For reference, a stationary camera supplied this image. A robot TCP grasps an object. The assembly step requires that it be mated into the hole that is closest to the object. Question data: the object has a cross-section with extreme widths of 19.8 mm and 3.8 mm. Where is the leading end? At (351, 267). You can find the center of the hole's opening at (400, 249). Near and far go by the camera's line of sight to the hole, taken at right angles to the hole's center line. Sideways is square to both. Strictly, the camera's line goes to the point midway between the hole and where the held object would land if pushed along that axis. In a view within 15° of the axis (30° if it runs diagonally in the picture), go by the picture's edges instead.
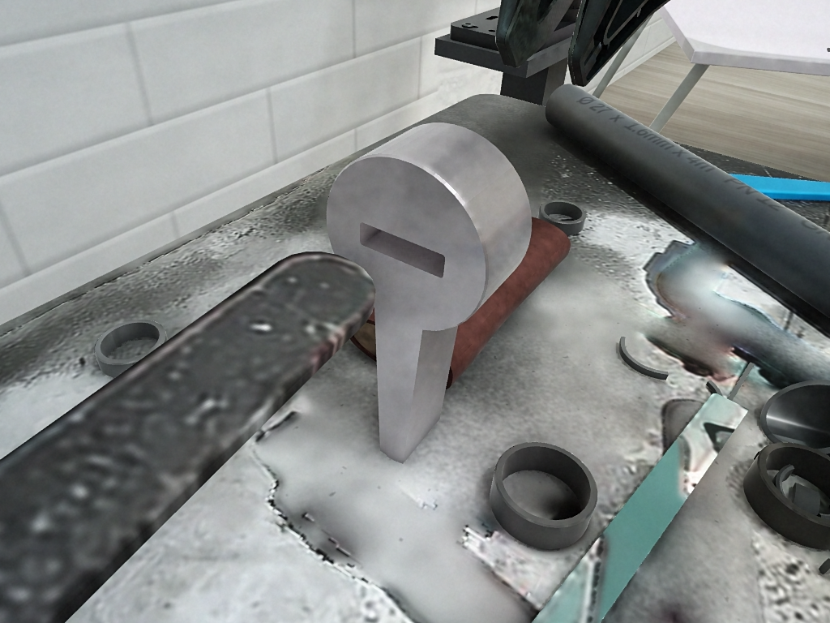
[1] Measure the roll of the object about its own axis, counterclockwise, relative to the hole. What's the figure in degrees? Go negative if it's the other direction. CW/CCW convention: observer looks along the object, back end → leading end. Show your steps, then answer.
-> Across its leading end, its midline runs from (329, 255) to (372, 278)
Matched to the hole, that would run from (329, 258) to (373, 275)
So it's rolled about 10° clockwise
=> -10
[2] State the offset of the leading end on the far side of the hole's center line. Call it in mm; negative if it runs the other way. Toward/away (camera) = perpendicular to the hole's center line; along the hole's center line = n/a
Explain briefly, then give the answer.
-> Leading end at (351, 267), hole at (400, 249)
Gap along the axis ≈ 16.0 mm
Pushed straight in, it lands at (397, 232)
Its miss has a component of 8.0 px to the near side
Scale that way ≈ 3.33 px/mm
Offset = 8.0 / 3.33 = 2.4 mm
=> -2.4
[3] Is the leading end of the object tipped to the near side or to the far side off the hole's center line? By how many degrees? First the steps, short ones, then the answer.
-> If it were straight, the object would be seen about 50° from end-on
It's seen about 46° from end-on
Its back end leans 50 - 46 = 4° to the near side, so its leading end points to the far side
=> Far side, 4°
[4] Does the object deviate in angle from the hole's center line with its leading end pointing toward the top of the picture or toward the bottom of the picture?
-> Up
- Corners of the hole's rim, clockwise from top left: (359, 221), (445, 255), (443, 278), (359, 244)
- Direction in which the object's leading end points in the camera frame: [0.47, -0.51, 0.72]
